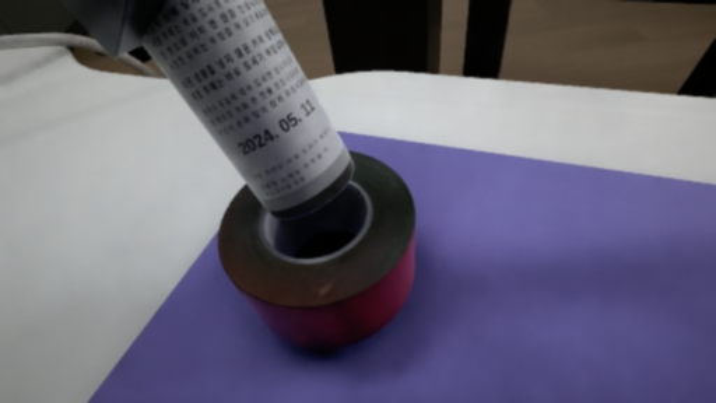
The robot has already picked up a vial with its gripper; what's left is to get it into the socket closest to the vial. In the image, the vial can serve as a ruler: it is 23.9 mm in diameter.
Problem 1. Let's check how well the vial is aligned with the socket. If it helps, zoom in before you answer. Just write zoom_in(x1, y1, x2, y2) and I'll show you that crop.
zoom_in(120, 0, 500, 380)
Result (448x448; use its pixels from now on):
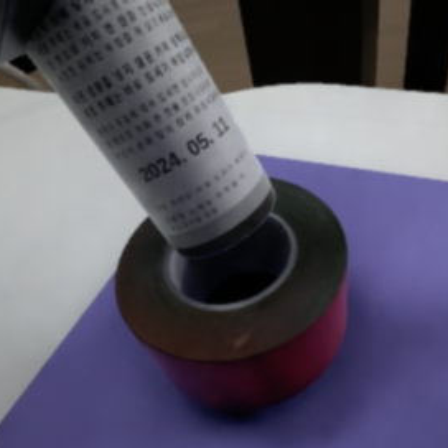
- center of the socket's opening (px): x=229, y=252
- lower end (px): x=228, y=224
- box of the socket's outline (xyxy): [169, 209, 289, 303]
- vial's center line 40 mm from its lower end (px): x=106, y=38
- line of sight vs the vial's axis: 68°
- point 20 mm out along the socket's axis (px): x=207, y=184
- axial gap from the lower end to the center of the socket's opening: 7.9 mm
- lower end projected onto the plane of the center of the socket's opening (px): x=235, y=248
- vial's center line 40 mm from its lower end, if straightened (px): x=170, y=30
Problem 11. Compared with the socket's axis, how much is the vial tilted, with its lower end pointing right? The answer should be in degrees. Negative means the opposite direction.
15
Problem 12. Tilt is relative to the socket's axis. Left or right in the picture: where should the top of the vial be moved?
Right
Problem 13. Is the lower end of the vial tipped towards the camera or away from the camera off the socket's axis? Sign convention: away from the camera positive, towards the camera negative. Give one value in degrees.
-22
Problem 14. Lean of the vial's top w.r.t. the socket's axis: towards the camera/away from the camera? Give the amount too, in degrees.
away, 22°
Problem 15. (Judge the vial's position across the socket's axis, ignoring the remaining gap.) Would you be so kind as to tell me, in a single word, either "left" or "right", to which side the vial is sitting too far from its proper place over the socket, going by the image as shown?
right
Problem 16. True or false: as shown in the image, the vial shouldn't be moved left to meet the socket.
False
